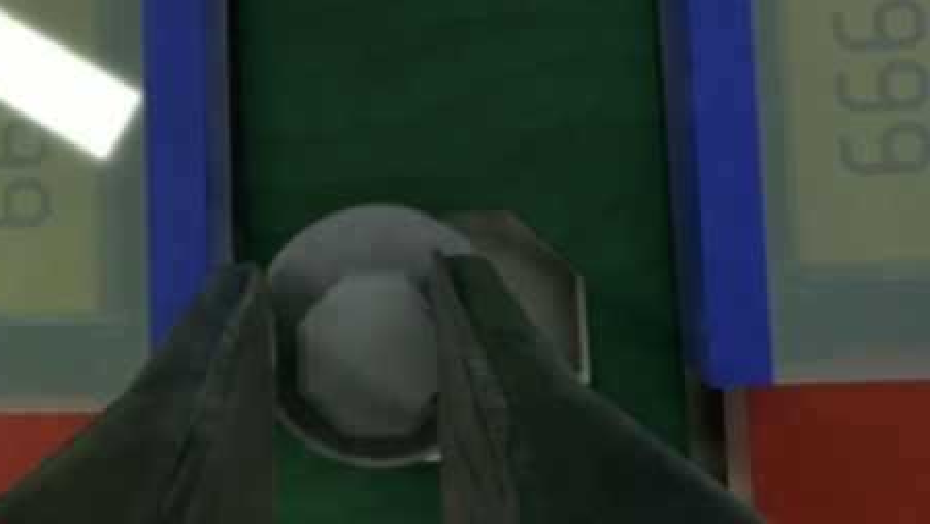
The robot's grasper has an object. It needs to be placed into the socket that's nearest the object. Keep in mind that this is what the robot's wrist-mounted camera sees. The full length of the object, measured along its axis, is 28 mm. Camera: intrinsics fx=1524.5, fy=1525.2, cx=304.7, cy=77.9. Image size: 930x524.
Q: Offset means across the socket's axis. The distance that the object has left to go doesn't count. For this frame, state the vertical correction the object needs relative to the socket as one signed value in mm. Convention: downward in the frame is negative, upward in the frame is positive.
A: -3 mm
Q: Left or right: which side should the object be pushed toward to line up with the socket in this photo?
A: right
